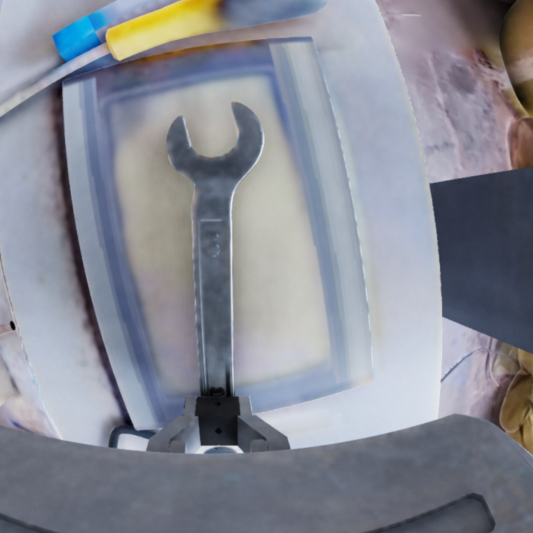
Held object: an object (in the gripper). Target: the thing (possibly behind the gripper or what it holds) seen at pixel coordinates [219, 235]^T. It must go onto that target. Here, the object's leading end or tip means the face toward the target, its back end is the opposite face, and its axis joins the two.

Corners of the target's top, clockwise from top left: [60, 79], [313, 34], [375, 382], [135, 434]
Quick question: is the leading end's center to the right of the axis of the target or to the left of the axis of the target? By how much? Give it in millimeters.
Left, 1.4 mm
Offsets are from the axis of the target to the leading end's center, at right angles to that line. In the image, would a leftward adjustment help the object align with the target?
No
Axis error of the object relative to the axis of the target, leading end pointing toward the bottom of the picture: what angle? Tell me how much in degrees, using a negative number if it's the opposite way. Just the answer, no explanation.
-4
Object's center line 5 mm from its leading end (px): [217, 322]
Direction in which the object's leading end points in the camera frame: [-0.08, -0.13, 0.99]
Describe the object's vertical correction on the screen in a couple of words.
Move it up
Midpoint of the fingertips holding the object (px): [218, 406]
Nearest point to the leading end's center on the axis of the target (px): [219, 236]
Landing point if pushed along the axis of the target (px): [216, 308]
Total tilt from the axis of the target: 4°
